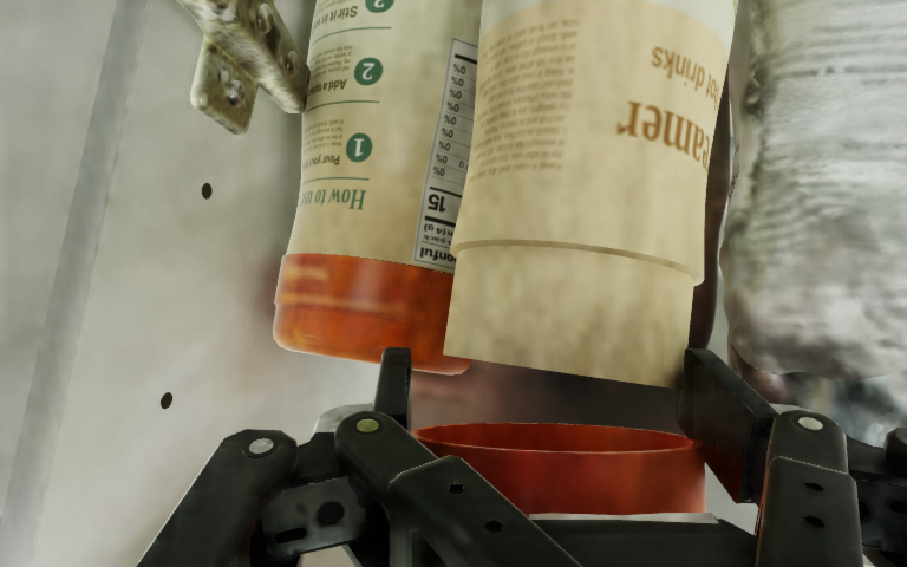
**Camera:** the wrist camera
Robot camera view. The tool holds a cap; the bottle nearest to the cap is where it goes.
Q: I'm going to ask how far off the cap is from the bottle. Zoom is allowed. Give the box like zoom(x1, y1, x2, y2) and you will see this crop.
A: zoom(300, 77, 790, 567)
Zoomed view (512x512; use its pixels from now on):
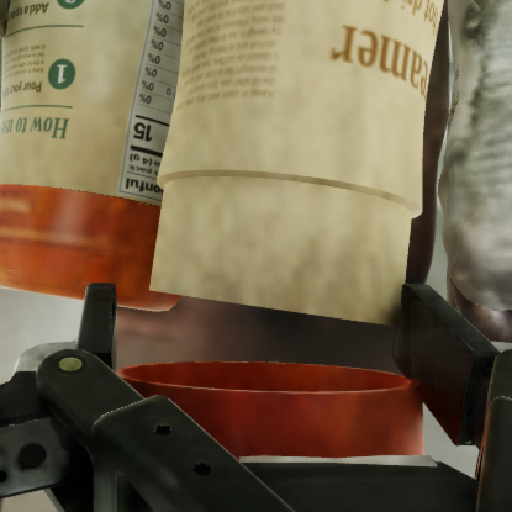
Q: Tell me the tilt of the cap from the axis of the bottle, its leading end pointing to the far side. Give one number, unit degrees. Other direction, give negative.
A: 0
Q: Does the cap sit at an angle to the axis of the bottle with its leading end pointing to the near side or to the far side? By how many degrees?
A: 0 degrees
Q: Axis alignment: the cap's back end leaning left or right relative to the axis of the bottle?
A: Right
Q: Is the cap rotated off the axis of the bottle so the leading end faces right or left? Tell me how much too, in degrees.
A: Left, 7 degrees
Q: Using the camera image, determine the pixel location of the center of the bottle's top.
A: (271, 308)
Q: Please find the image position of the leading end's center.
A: (261, 373)
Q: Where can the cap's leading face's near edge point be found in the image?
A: (258, 391)
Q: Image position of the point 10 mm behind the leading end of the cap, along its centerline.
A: (261, 414)
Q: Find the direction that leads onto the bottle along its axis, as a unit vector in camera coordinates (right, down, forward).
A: [0.14, -0.98, 0.11]
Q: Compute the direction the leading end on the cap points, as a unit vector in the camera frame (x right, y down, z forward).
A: [0.02, -0.99, 0.14]
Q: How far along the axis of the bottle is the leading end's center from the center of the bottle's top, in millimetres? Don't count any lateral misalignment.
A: 16.2 mm
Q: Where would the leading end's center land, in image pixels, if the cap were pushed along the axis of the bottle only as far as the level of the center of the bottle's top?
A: (269, 308)
